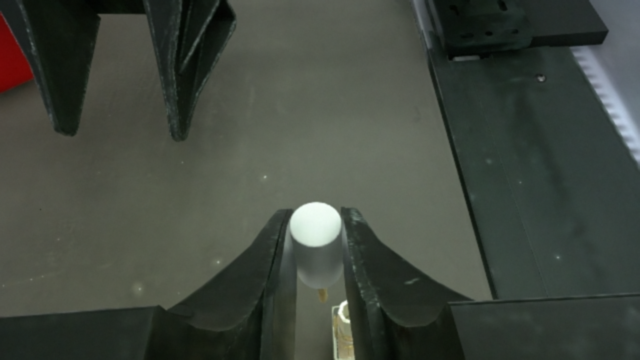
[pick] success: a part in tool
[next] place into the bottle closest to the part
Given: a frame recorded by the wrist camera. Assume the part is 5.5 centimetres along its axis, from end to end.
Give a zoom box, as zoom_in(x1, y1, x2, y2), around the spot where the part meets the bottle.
zoom_in(250, 230, 380, 360)
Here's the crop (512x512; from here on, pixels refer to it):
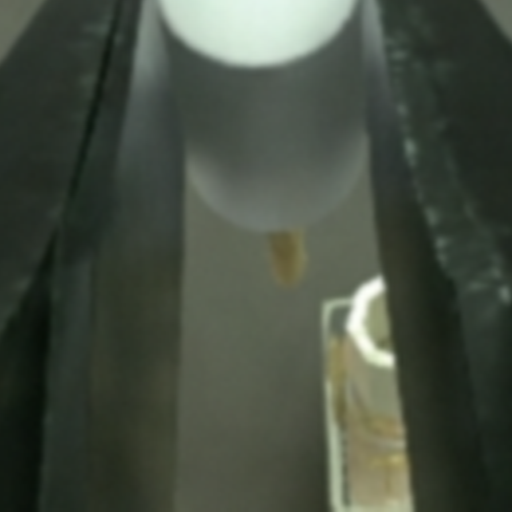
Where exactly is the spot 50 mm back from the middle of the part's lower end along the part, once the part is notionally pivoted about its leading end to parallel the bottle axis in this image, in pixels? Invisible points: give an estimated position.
[252, 17]
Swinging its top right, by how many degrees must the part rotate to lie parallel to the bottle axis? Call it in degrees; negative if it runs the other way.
-1
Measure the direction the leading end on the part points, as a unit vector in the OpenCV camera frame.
[0.05, 0.60, 0.80]
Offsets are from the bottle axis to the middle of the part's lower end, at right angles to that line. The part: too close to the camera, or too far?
Too close
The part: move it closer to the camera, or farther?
Farther
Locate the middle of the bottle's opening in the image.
[398, 320]
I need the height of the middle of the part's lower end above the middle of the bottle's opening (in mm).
29 mm
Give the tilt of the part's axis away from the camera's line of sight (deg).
22 degrees
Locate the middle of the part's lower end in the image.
[289, 275]
